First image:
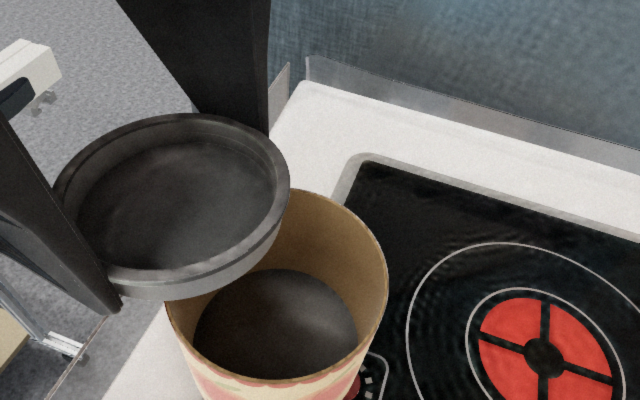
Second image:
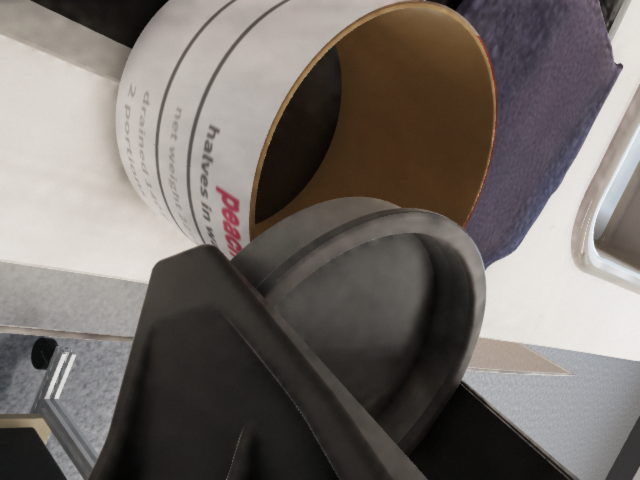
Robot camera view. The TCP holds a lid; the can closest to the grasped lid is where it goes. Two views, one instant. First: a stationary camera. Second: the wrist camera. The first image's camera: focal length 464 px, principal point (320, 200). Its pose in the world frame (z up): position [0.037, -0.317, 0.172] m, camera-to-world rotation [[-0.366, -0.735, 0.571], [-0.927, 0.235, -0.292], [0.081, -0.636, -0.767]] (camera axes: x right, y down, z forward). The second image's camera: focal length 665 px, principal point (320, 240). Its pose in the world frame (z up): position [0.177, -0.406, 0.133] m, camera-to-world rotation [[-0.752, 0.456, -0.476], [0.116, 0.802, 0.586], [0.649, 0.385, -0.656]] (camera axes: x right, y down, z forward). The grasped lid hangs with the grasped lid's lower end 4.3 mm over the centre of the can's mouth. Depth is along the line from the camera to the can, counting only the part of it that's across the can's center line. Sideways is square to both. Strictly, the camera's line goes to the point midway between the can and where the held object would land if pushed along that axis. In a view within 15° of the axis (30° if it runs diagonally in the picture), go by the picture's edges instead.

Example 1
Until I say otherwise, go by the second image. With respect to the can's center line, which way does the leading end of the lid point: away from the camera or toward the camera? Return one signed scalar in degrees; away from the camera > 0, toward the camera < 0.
+2

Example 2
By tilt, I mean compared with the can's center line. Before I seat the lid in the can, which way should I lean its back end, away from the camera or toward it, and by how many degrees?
Away from the camera, by 2 degrees.

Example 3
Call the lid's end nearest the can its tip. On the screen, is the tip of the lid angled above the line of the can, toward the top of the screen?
Yes

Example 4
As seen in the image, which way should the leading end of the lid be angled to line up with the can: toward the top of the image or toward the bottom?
bottom
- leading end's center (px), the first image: (181, 212)
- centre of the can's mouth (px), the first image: (278, 271)
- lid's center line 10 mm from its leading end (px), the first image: (174, 189)
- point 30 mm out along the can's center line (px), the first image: (280, 206)
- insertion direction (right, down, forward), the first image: [-0.08, 0.64, 0.77]
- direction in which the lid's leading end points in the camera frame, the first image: [-0.04, 0.68, 0.73]
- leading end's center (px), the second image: (312, 347)
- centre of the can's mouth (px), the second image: (389, 179)
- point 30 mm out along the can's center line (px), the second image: (524, 241)
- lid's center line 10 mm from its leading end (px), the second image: (346, 378)
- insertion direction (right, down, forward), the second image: [-0.65, -0.39, 0.66]
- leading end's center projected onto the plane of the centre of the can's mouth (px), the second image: (298, 336)
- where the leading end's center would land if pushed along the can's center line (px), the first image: (183, 221)
